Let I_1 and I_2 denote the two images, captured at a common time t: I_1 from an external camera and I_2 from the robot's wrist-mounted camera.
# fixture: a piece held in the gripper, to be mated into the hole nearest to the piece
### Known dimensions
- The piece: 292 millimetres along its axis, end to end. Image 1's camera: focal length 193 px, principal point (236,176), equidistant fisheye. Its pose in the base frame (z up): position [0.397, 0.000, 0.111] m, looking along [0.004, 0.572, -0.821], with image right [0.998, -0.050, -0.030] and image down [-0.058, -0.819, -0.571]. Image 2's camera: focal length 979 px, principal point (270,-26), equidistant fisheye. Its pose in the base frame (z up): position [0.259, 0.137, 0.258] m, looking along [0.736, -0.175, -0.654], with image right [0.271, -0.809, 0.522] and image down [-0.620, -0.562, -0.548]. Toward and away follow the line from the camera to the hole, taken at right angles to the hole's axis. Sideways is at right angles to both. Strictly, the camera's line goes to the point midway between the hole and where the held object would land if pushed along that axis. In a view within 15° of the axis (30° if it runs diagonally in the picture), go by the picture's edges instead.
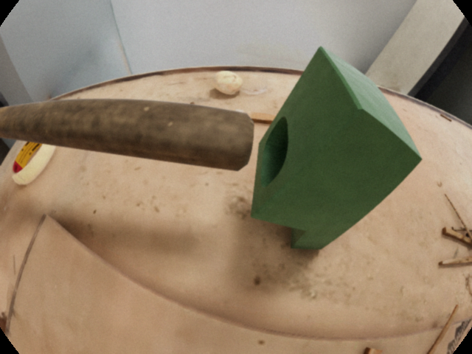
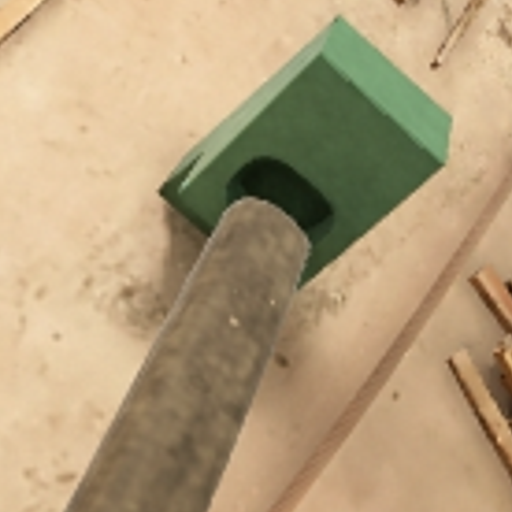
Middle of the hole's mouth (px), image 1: (273,150)
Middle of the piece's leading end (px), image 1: (250,142)
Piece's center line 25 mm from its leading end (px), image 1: (189,133)
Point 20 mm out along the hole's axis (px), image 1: (227,134)
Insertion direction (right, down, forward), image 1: [0.94, 0.30, 0.18]
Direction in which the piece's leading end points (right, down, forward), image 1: [0.99, 0.15, 0.07]
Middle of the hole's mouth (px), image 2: (278,206)
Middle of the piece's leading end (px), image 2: (269,225)
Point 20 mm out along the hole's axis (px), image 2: (261,244)
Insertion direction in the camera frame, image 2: [0.22, -0.28, 0.93]
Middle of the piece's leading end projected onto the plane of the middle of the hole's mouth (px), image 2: (277,207)
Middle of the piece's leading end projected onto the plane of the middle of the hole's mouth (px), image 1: (273,150)

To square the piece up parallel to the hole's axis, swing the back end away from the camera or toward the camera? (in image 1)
Toward

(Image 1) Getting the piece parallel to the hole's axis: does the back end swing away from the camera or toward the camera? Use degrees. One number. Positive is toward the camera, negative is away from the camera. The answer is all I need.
4

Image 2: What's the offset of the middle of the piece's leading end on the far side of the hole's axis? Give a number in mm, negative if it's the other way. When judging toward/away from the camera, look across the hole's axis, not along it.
0.3
